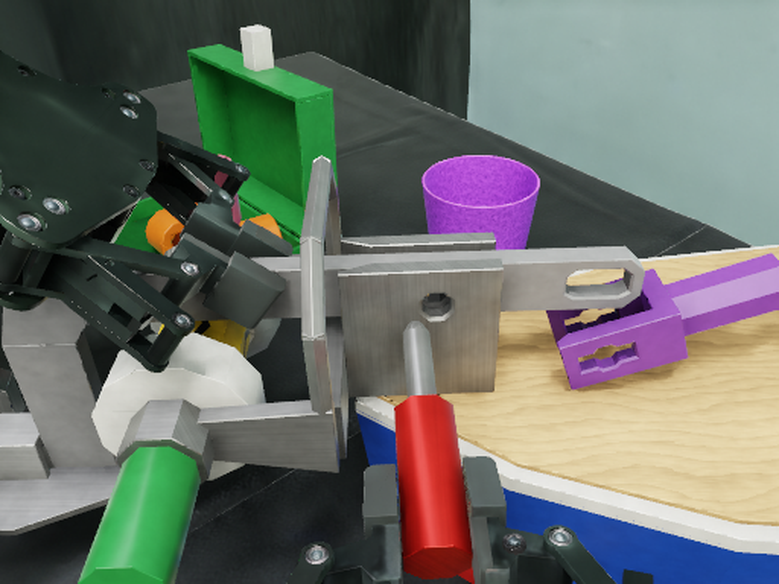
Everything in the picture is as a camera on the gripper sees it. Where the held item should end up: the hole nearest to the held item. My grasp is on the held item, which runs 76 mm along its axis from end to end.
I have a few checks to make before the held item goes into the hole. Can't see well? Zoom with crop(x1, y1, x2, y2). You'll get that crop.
crop(320, 240, 480, 400)
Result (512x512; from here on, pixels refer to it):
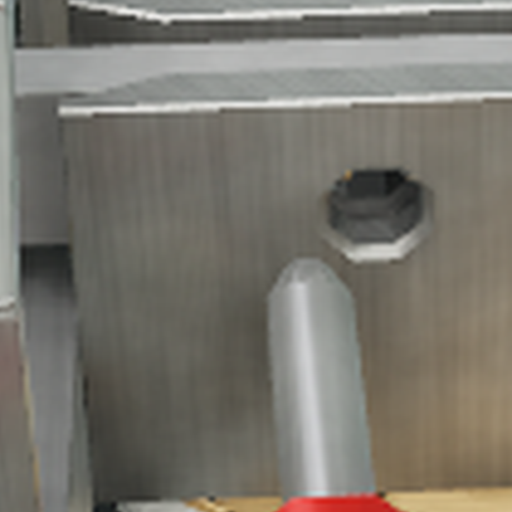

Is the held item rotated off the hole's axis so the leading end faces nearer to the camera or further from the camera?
Nearer

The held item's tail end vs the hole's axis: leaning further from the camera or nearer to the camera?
Further

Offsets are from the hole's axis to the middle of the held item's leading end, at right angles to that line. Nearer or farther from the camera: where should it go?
nearer

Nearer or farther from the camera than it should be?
farther

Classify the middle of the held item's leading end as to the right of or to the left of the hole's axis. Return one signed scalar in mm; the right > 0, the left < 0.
-7.4

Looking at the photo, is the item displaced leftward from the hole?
Yes

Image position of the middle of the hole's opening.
[377, 213]

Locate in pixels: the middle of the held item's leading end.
[306, 271]

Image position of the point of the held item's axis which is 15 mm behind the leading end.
[317, 389]

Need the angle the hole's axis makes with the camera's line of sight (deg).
37

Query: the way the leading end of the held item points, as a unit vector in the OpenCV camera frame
[-0.04, -0.69, 0.73]

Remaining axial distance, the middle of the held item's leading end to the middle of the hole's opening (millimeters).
4.8 mm

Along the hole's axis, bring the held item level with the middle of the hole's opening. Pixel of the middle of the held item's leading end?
[304, 241]
